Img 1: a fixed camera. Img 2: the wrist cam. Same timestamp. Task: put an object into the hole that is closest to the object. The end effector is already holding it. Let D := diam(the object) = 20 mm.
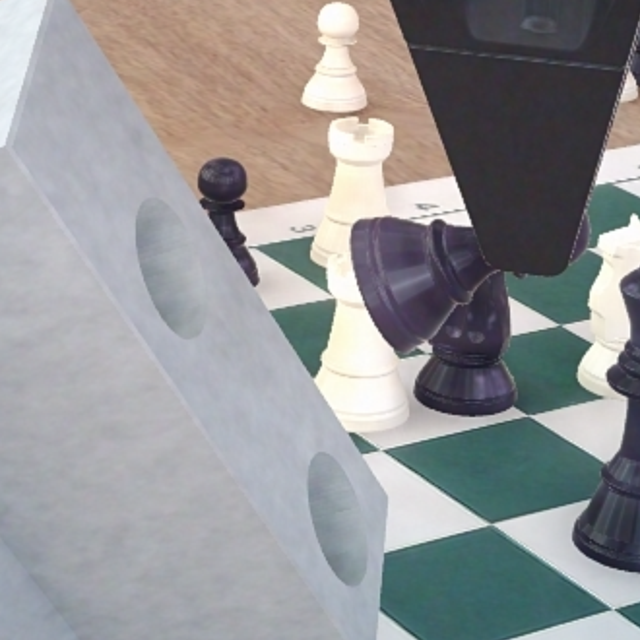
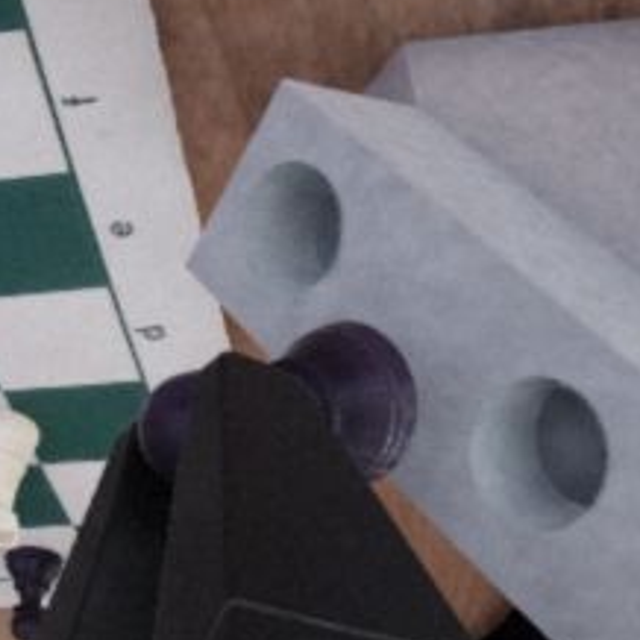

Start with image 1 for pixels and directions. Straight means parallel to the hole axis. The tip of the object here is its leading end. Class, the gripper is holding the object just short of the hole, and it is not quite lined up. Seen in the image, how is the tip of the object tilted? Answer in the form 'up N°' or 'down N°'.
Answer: down 3°

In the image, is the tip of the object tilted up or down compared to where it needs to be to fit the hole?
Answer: down

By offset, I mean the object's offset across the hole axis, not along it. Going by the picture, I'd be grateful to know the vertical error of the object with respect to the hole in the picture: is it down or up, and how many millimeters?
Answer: Down, 11.3 mm

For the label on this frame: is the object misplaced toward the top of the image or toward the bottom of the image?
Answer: Bottom

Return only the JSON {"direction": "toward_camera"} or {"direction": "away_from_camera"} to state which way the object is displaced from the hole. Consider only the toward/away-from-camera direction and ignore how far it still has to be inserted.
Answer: {"direction": "away_from_camera"}
